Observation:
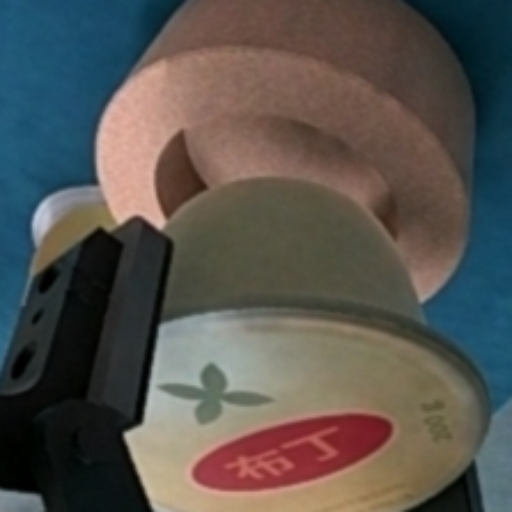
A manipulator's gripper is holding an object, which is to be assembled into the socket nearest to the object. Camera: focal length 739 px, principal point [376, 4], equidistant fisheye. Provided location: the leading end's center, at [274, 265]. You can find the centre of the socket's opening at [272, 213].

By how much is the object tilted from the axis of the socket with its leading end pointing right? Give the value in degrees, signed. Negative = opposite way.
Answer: -12
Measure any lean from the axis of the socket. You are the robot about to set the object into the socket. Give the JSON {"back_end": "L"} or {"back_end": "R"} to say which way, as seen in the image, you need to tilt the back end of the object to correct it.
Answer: {"back_end": "L"}
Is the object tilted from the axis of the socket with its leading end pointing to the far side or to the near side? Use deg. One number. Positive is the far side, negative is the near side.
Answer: 9
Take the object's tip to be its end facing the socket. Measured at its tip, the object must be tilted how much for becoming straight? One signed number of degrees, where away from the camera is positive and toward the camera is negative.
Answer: -9°
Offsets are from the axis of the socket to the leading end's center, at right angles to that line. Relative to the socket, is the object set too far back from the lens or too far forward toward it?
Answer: Too far forward toward the lens, 4 mm.
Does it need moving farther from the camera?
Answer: Yes.
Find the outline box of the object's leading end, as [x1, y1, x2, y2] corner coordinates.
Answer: [157, 172, 390, 339]
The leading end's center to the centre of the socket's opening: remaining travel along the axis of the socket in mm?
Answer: 19 mm
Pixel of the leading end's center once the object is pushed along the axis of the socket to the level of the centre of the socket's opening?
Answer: [292, 208]
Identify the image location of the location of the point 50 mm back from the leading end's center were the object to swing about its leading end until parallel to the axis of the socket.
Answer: [212, 454]
